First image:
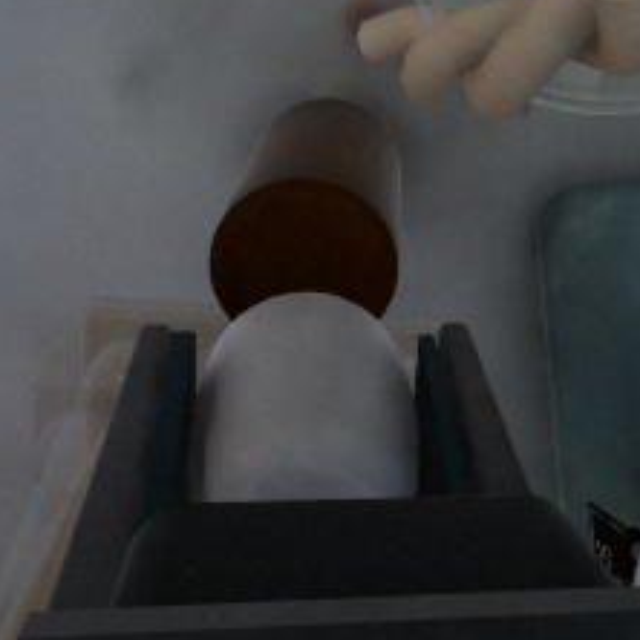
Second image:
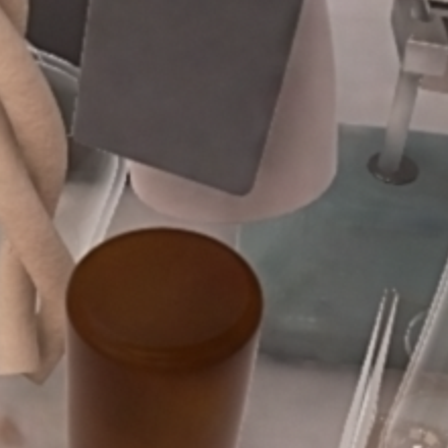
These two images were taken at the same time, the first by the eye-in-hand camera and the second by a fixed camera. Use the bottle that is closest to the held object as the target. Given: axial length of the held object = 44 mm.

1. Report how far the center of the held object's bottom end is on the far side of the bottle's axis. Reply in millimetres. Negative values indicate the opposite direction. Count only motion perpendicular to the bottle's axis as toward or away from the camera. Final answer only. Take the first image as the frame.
7.8
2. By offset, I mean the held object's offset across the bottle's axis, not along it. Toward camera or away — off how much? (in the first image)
7.8 mm away from the camera.
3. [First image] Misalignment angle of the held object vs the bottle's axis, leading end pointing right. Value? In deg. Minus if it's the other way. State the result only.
-3
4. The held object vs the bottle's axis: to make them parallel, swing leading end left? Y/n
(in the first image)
No
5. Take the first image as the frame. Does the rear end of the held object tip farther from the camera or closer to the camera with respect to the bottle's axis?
Closer
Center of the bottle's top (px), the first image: x=304, y=274
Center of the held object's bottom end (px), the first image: x=305, y=387
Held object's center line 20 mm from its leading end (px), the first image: x=305, y=444
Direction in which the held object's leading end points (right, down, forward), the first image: [-0.12, -0.13, 0.98]
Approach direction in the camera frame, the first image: [-0.04, -0.29, 0.96]
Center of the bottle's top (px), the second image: x=166, y=282
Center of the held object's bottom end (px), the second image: x=233, y=169
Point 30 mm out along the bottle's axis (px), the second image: x=176, y=118
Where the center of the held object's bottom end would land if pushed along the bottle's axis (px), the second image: x=220, y=285
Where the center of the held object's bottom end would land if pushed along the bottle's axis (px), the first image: x=315, y=320
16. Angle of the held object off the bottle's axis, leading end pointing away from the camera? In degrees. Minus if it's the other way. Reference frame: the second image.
-6
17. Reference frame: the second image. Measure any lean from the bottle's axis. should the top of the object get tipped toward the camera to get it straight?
yes
